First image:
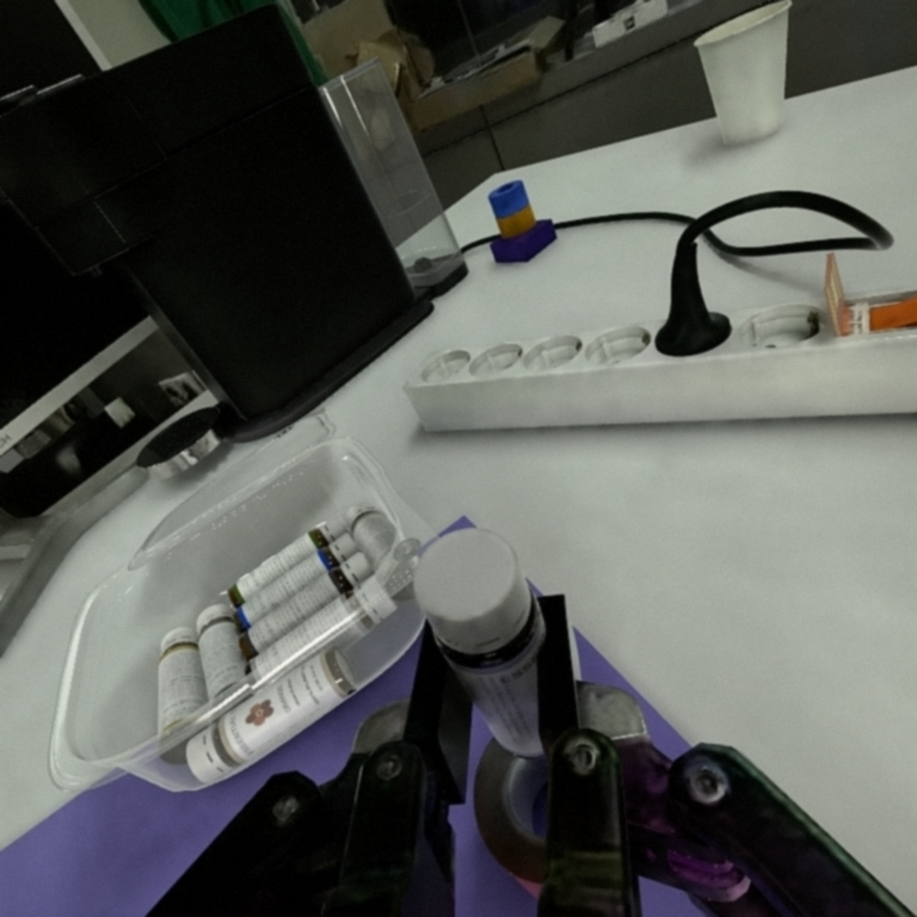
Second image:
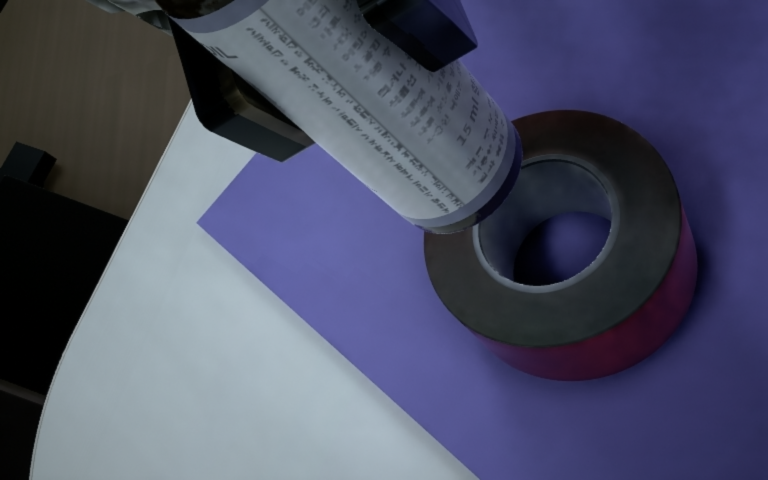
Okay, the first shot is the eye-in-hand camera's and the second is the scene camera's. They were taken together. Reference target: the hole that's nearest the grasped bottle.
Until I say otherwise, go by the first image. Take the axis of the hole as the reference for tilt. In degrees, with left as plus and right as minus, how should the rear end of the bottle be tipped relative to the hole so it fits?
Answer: +8°
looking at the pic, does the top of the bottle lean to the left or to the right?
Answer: right
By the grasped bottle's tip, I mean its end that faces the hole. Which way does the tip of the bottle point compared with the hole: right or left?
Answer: Left
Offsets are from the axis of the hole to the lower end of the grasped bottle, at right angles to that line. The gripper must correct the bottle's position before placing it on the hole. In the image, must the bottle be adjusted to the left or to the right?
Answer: To the left
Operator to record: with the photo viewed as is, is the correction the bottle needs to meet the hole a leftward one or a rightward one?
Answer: Leftward
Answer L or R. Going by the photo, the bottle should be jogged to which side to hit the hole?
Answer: L
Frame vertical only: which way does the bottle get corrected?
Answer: Toward the bottom
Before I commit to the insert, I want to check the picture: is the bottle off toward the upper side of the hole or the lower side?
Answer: It's off toward the upper side in the picture.
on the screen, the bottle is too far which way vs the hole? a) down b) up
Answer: b
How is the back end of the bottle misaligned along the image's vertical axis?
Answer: Tilted down
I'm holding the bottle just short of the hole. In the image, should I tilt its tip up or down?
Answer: Down
